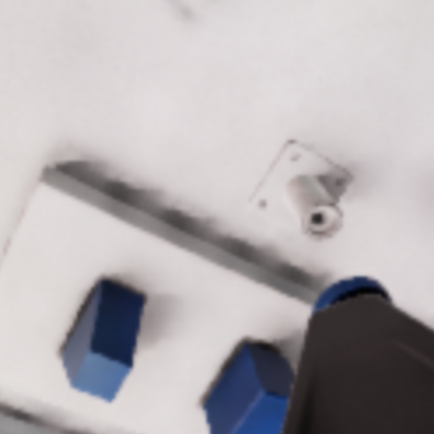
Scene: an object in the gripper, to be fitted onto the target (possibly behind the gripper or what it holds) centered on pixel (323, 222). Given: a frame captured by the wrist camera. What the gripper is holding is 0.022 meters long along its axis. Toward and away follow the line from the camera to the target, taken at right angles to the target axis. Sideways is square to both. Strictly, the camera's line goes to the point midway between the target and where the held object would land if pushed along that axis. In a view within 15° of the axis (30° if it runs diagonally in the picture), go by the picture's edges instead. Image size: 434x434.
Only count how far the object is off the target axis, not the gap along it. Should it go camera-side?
Yes.
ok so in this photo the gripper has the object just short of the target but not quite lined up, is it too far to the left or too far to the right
too far to the left
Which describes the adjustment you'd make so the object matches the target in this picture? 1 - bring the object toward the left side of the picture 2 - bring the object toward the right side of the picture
2
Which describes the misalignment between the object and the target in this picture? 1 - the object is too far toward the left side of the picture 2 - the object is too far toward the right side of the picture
1
